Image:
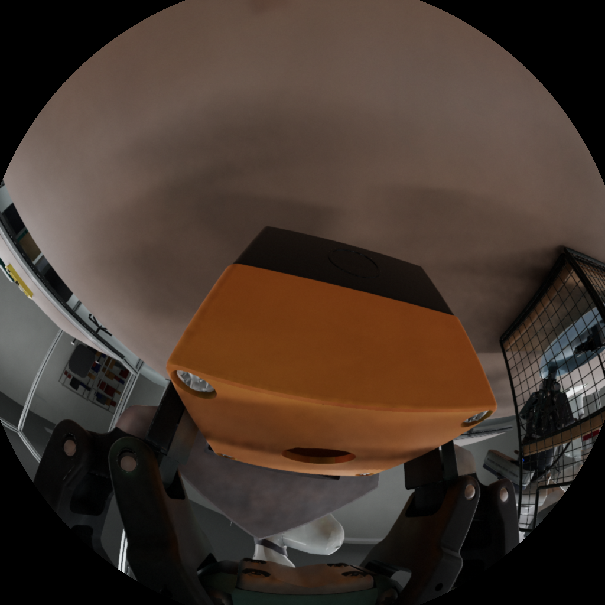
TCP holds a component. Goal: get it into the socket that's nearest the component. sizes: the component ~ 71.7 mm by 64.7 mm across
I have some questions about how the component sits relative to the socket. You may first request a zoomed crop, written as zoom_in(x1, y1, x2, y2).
zoom_in(130, 180, 470, 520)
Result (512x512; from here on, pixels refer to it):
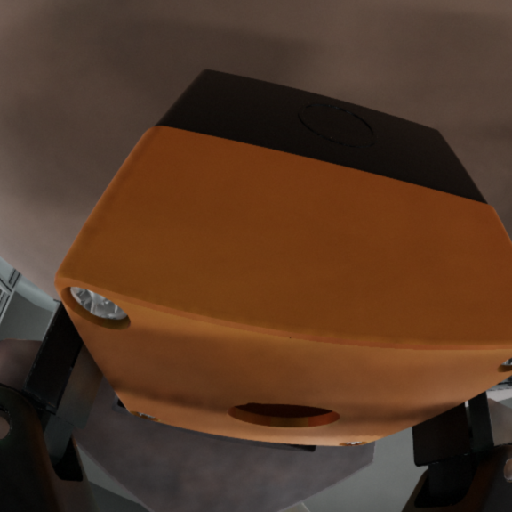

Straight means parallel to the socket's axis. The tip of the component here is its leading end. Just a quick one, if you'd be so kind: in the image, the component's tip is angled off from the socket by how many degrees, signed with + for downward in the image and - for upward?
+16°

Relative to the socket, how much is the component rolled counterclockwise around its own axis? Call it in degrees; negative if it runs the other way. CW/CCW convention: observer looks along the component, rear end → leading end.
1

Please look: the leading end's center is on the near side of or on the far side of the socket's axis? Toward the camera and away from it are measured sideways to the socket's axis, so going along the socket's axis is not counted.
far side

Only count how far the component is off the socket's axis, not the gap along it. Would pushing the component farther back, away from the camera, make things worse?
Yes

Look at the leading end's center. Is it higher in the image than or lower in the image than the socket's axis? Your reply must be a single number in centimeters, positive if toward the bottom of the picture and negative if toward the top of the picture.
0.19

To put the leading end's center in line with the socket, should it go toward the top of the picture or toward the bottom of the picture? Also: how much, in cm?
up, 0.19 cm

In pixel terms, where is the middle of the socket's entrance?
[238, 351]

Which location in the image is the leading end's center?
[259, 348]

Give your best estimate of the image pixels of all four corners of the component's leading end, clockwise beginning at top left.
[180, 254], [350, 288], [358, 446], [131, 415]

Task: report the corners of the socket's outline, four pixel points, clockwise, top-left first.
[167, 239], [335, 294], [315, 452], [110, 409]

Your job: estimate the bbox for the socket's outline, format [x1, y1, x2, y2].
[110, 239, 335, 452]

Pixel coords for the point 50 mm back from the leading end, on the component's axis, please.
[305, 259]

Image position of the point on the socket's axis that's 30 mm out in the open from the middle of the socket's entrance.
[266, 339]

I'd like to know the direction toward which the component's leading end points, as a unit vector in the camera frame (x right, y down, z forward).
[-0.20, 0.76, 0.62]

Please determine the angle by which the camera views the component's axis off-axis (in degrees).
25°

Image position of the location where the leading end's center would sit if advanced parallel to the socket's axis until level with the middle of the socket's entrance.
[245, 353]
